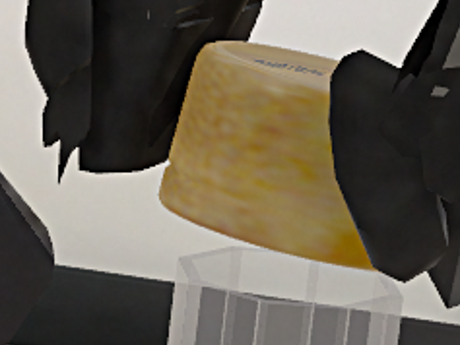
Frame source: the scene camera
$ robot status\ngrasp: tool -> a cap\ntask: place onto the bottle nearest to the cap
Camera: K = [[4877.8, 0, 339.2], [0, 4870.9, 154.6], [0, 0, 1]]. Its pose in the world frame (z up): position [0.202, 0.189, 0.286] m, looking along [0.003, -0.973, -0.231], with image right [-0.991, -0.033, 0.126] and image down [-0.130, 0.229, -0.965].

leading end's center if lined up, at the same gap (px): (293, 246)
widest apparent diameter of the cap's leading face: 282 px
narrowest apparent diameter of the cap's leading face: 43 px
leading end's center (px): (293, 233)
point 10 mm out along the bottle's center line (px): (301, 182)
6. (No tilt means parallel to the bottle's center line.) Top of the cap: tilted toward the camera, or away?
Away
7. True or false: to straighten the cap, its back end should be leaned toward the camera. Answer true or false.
true
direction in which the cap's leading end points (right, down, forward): [-0.25, 0.96, 0.13]
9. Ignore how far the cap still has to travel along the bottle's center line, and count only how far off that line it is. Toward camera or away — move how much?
5.1 mm toward the camera.
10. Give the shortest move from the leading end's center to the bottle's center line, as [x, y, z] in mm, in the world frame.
[-0.2, 5.1, 0.0]
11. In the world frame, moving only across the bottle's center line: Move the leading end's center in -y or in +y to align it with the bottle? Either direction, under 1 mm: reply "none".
+y
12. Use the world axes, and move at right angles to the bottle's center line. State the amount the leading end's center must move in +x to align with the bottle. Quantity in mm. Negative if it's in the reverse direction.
-0.2
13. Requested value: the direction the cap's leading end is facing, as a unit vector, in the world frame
[0.12, 0.10, -0.99]
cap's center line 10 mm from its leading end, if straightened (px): (305, 140)
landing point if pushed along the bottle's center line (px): (289, 263)
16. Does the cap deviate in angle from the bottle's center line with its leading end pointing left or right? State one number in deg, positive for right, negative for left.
-7
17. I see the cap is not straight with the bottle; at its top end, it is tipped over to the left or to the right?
It is tipped to the right.
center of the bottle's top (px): (289, 276)
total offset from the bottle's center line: 5.1 mm
